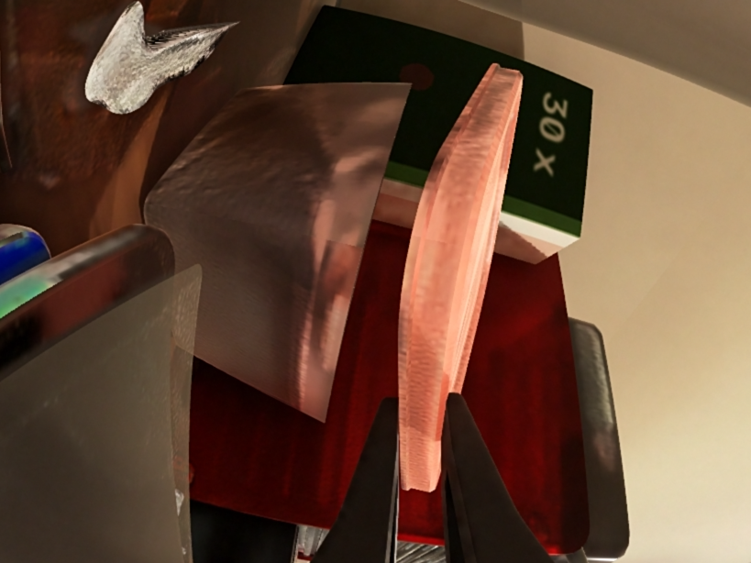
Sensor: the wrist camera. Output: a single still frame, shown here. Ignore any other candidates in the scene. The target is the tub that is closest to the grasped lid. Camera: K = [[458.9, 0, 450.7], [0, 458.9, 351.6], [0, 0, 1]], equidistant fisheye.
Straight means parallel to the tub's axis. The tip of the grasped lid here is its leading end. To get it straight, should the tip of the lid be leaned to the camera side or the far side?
Lean it 17° to the camera side.

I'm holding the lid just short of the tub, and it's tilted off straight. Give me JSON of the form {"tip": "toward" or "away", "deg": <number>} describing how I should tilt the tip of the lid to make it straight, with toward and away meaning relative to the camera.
{"tip": "toward", "deg": 17}

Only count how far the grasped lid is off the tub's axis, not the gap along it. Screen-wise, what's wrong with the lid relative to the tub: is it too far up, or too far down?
It's too far up on the screen.

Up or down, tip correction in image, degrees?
Up 3°
